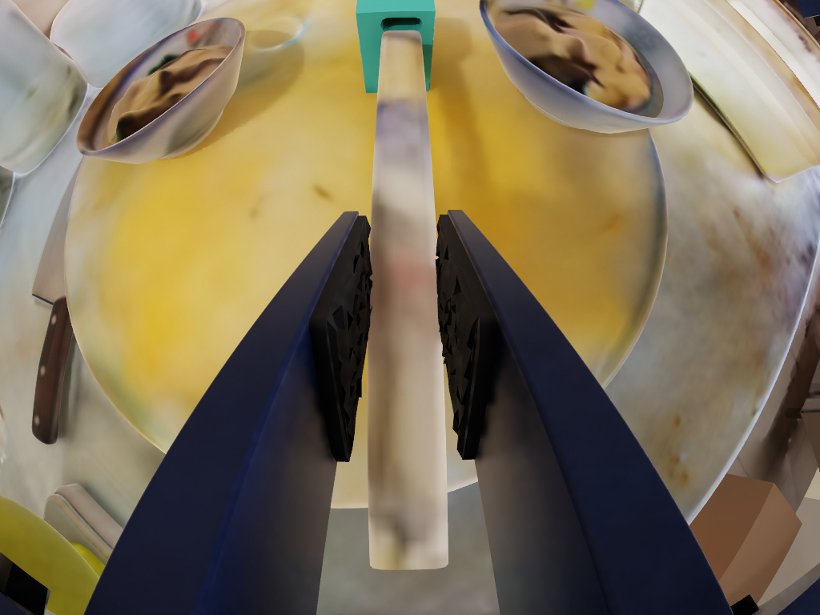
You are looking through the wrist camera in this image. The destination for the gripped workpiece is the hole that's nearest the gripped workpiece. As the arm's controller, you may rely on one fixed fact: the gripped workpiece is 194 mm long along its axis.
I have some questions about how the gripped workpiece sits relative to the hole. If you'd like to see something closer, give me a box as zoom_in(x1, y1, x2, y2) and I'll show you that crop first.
zoom_in(320, 10, 480, 170)
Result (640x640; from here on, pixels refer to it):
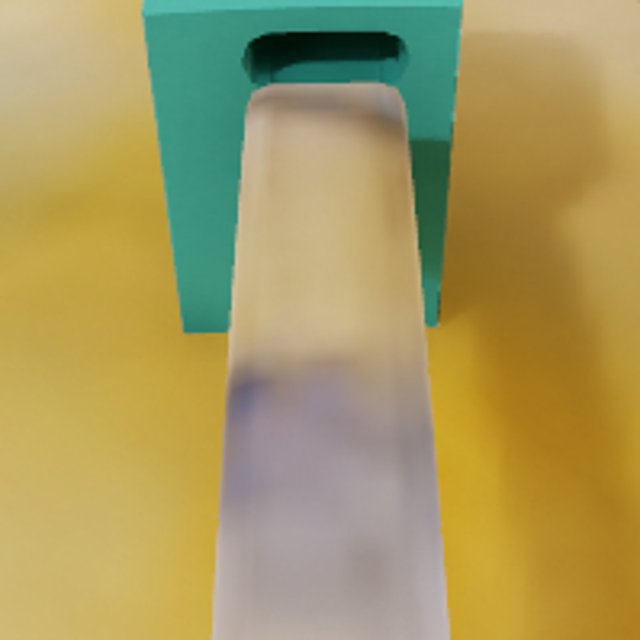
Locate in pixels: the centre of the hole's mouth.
(325, 59)
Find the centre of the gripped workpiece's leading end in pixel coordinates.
(325, 107)
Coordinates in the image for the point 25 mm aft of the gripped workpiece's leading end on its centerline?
(326, 212)
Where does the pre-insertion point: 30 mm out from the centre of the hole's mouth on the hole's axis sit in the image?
(330, 203)
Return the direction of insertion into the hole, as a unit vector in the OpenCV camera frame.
[-0.03, -0.98, 0.20]
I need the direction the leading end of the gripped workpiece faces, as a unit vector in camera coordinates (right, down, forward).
[-0.02, -0.94, 0.34]
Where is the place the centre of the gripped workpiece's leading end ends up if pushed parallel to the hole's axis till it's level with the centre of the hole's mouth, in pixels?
(324, 42)
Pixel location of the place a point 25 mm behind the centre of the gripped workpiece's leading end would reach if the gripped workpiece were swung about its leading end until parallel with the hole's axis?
(329, 239)
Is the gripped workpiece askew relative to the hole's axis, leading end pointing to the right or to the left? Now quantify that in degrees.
1° right
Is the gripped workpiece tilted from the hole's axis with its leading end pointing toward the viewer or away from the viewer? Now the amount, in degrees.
8° away
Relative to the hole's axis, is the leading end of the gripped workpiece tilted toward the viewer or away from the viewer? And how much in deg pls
8° away
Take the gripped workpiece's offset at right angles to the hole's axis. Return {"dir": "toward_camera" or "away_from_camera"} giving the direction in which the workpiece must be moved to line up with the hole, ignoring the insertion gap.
{"dir": "away_from_camera"}
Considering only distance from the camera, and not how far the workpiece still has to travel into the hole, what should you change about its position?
Move it farther from the camera
